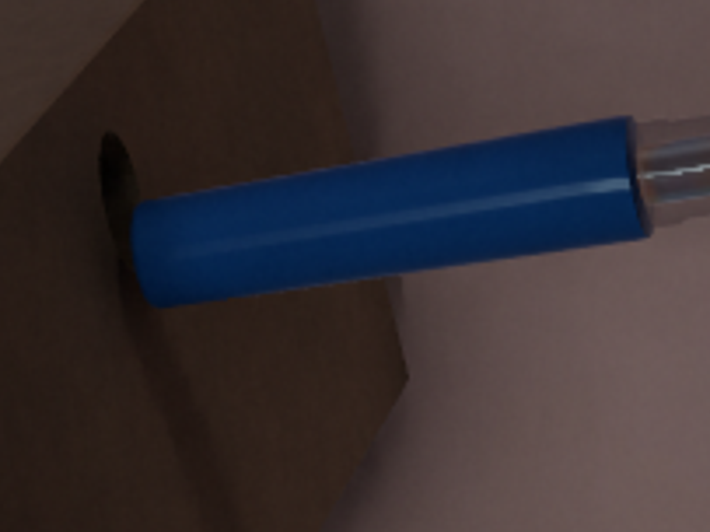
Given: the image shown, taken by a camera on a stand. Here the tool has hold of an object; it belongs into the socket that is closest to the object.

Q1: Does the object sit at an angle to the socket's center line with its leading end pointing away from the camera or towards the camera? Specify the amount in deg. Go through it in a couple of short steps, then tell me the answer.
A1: If it were straight, the object would be seen about 75° from end-on
It's seen about 75° from end-on
Its rear end leans 75 - 75 = 0°
Answer: 0 deg

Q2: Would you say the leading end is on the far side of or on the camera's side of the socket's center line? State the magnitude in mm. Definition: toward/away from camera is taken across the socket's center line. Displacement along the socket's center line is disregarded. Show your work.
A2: Leading end at [142, 256], socket at [122, 201]
Gap along the axis ≈ 2.1 mm
Pushed straight in, it lands at [117, 261]
Its miss has a component of 15.9 px towards the camera
Scale that way ≈ 3.33 px/mm
Offset = 15.9 / 3.33 = 4.8 mm
Answer: Camera's side, 4.8 mm

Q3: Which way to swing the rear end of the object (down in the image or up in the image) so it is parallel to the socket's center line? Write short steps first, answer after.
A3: Leading end at [142, 256]
30 mm back along its center line: [506, 197]
If it were straight, that would be at [503, 186]
The difference has a component of 11.3 px down in the image
At about 12.71 px/mm, that's 11.3 / 12.71 = 0.9 mm
Its rear end leans asin(0.9 / 30) = 2° that way, so its leading end points up in the image
Answer: Up

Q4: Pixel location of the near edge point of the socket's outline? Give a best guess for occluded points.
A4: [103, 204]

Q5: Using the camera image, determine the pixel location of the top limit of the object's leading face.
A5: [133, 201]

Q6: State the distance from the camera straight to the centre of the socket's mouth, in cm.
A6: 53.0 cm

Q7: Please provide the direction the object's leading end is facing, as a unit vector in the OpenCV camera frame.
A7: [-0.96, 0.15, 0.22]
